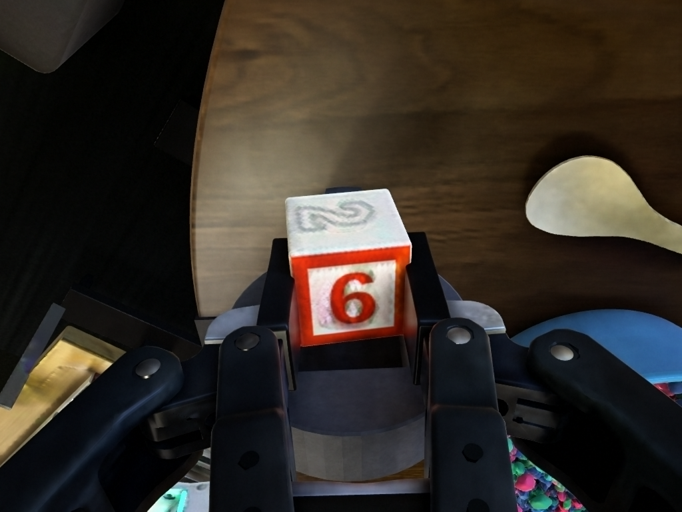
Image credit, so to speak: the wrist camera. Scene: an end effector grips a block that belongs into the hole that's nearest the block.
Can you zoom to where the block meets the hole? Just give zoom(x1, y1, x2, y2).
zoom(180, 170, 460, 450)
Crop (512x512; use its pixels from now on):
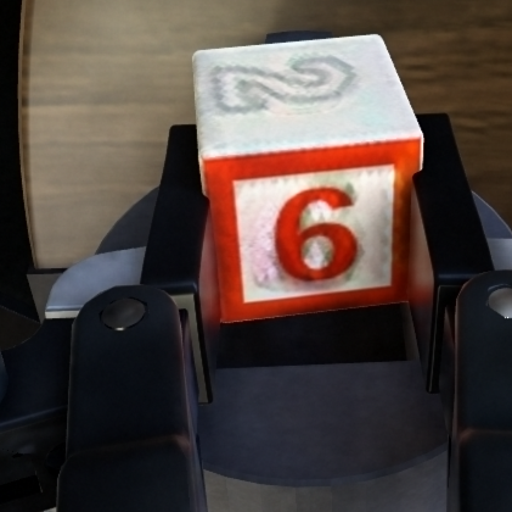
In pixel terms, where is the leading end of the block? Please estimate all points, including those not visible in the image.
(305, 250)
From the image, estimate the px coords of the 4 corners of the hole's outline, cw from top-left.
(209, 212), (399, 206), (421, 362), (197, 369)
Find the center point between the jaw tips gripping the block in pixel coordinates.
(312, 172)
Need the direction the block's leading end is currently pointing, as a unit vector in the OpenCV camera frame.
[0.03, 0.83, 0.56]
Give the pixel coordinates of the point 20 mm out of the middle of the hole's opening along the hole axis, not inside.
(303, 189)
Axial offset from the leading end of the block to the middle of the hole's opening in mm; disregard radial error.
7 mm
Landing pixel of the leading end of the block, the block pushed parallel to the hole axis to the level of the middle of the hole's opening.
(306, 282)
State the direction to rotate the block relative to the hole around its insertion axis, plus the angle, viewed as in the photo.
clockwise, 6.1°
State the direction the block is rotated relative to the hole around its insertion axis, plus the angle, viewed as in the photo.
counterclockwise, 6.1°
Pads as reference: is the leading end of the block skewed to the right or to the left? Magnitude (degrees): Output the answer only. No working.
0.3° left
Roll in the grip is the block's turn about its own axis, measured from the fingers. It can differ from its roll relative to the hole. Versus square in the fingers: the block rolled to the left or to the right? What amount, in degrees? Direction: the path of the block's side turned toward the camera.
6.2° right
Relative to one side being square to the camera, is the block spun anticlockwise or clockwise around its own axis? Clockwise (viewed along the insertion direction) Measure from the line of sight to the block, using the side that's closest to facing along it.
Anticlockwise
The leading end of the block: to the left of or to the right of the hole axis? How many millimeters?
0 mm
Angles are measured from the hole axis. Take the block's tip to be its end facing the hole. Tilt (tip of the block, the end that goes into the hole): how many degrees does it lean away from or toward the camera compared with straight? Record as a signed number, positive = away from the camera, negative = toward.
-5.7°
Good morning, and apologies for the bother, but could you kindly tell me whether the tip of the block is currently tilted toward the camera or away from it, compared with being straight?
Toward
